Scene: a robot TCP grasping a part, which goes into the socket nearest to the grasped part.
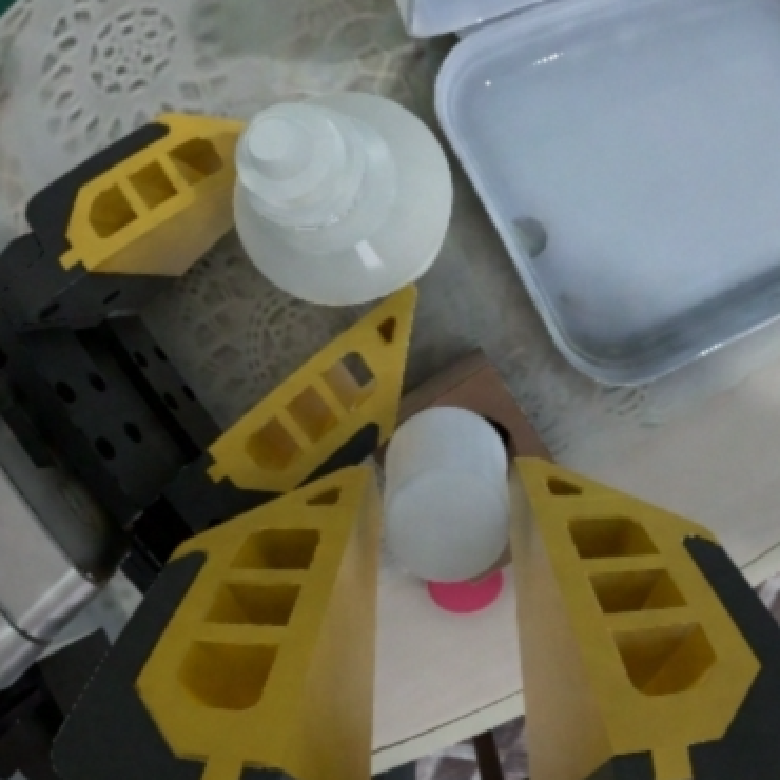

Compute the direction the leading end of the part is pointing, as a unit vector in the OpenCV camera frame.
[-0.02, -0.29, 0.96]
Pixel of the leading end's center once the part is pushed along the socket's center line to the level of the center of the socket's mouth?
(441, 414)
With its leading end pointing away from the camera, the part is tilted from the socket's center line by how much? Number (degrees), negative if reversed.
1
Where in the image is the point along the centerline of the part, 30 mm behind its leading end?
(446, 528)
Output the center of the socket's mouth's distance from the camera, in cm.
15.9 cm
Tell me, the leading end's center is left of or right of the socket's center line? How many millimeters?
Left, 6.5 mm
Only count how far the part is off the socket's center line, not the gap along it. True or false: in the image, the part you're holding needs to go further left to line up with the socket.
False
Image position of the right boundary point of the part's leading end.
(505, 456)
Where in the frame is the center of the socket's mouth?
(472, 458)
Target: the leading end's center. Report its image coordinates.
(445, 465)
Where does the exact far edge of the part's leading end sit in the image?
(455, 520)
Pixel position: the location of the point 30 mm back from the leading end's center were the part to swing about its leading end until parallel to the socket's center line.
(451, 531)
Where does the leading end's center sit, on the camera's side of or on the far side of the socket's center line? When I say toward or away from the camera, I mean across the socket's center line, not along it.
Camera's side
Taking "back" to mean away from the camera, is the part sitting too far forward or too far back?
too far forward
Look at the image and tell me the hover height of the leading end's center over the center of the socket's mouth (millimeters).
41.2 mm
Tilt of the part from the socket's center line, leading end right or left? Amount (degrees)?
Right, 1°
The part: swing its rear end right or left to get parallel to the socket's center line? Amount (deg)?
Right, 1°
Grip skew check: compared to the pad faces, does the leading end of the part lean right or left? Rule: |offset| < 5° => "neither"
neither
